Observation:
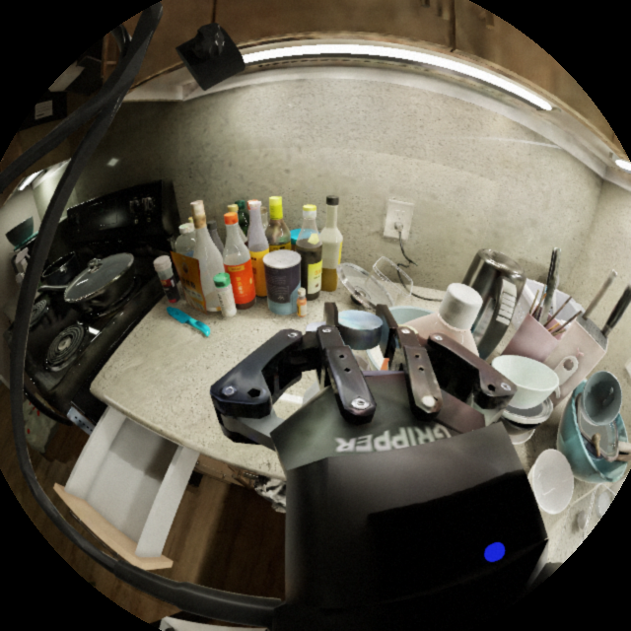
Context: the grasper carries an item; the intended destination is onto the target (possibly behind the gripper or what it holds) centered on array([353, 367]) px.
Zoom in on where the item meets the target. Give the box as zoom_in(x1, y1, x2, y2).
zoom_in(300, 290, 420, 410)
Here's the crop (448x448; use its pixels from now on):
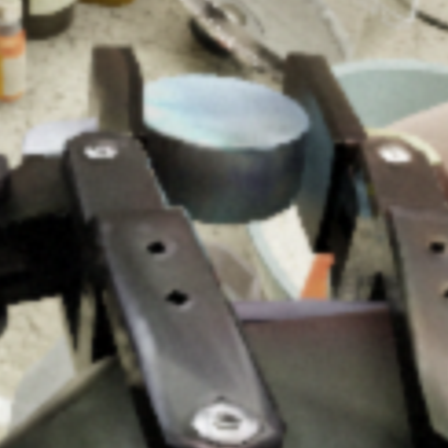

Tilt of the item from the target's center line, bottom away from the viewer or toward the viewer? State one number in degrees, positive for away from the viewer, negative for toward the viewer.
-18

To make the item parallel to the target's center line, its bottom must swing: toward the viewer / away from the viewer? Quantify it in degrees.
Away, 18°

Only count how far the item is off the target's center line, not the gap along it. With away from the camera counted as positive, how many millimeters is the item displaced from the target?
1.8 mm

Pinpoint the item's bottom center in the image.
[209, 180]

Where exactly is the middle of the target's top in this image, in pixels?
[199, 287]

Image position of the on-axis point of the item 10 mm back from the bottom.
[216, 129]

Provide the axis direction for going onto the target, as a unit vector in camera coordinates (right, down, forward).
[-0.03, 0.76, 0.65]

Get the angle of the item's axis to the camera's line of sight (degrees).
63°

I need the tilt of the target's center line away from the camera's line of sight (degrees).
39°

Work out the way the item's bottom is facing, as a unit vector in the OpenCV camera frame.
[-0.05, 0.92, 0.38]

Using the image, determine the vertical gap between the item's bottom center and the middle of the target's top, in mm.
28.4 mm

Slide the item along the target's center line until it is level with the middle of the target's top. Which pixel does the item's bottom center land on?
[188, 278]

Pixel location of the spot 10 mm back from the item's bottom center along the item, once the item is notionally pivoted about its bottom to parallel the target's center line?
[217, 139]
